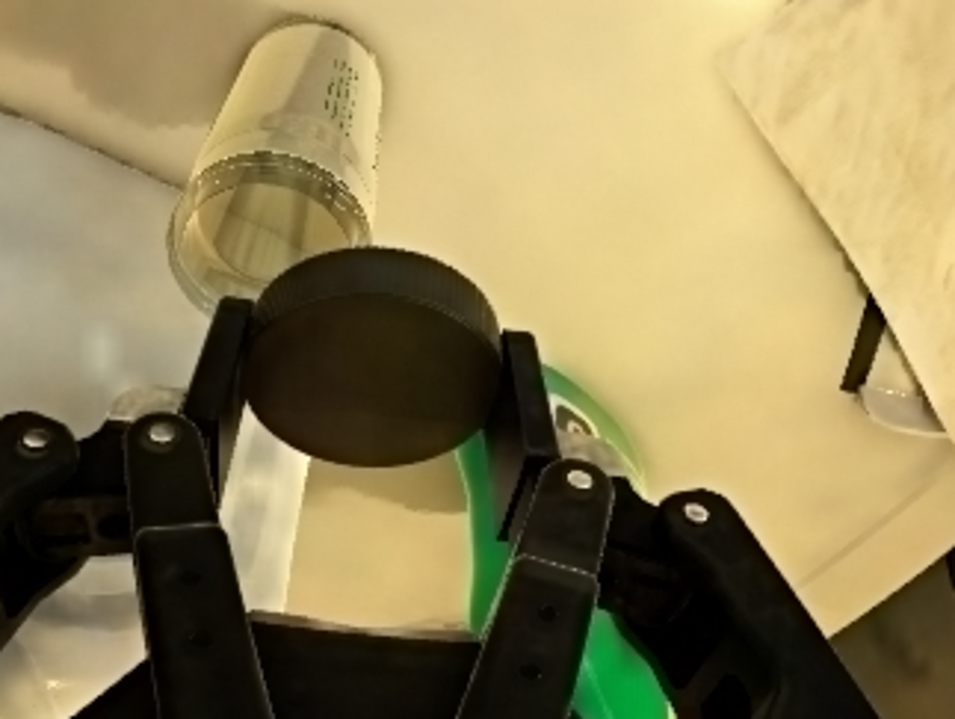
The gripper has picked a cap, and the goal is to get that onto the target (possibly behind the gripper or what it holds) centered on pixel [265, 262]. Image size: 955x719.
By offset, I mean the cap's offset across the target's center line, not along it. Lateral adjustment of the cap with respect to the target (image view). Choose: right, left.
Left
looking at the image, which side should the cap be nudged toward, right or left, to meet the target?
left
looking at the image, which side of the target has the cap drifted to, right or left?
right
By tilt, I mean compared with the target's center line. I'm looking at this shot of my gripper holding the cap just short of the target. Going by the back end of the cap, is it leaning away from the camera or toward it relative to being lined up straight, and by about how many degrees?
Away from the camera, 4.8°
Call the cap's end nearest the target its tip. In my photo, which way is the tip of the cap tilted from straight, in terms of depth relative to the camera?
Toward the camera
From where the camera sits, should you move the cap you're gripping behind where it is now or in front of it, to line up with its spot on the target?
In front
